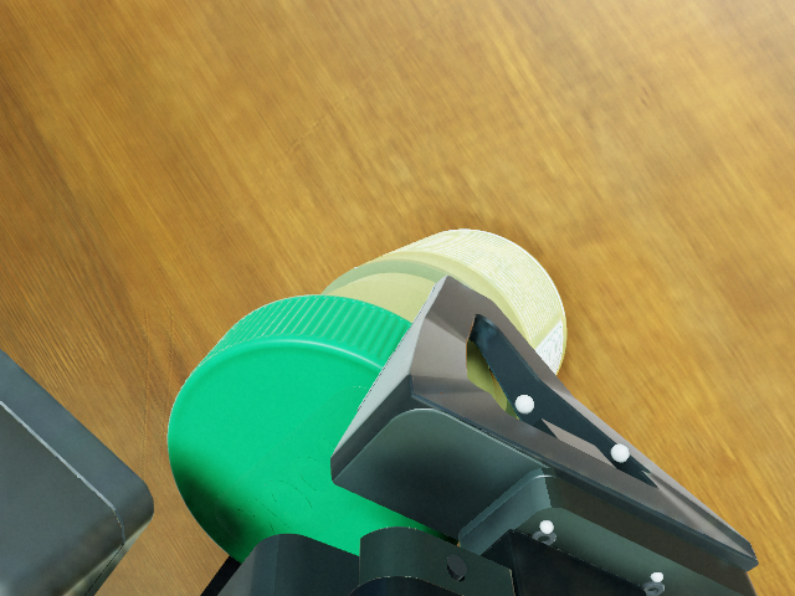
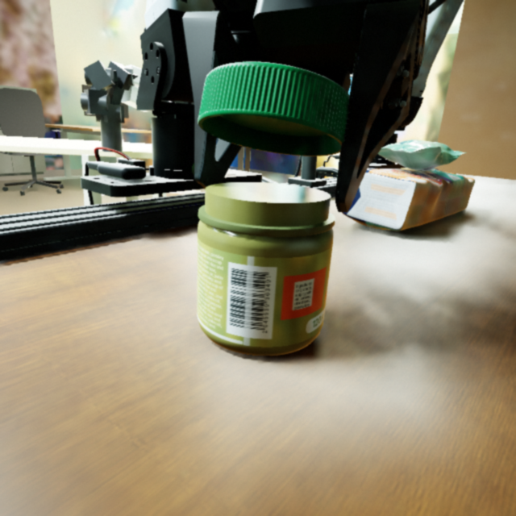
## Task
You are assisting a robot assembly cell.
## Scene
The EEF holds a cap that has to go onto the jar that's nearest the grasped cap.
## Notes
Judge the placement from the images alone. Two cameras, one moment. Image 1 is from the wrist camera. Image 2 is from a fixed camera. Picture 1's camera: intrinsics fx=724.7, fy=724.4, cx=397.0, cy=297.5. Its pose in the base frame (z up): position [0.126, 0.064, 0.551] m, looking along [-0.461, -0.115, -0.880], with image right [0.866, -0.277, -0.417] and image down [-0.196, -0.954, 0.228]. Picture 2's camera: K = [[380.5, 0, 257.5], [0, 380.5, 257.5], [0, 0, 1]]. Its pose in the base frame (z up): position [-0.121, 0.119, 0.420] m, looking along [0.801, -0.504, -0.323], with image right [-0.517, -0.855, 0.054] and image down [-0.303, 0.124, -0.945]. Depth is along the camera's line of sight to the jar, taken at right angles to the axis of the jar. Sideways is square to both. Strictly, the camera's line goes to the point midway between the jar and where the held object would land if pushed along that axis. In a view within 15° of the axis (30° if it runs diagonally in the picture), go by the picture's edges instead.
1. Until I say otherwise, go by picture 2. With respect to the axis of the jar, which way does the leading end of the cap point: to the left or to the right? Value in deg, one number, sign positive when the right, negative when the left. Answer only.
-6
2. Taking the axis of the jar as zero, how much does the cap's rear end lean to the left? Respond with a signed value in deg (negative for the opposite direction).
-6
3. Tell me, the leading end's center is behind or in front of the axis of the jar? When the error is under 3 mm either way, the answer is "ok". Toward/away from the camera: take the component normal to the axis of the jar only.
ok
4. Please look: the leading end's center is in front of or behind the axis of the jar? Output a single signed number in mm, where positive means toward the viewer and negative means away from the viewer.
+0.4
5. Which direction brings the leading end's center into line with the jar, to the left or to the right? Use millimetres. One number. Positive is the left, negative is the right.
0.0
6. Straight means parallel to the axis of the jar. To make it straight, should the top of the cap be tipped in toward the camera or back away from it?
It should be tipped 14 degrees in toward the camera.
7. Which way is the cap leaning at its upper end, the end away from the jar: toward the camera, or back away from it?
Back away from it
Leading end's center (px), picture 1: (339, 427)
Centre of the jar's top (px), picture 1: (385, 392)
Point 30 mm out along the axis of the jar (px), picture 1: (327, 438)
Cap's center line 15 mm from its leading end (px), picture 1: (318, 466)
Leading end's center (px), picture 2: (271, 138)
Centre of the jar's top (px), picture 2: (267, 191)
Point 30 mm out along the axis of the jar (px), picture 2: (272, 124)
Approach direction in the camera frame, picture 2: [-0.05, 0.95, 0.32]
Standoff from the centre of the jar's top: 24.0 mm
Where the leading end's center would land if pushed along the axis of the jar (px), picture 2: (267, 191)
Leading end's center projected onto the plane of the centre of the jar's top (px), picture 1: (384, 391)
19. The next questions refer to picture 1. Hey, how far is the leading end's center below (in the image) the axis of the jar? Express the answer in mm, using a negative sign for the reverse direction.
-0.3
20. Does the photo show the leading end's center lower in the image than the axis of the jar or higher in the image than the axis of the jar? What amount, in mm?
0.3 mm higher
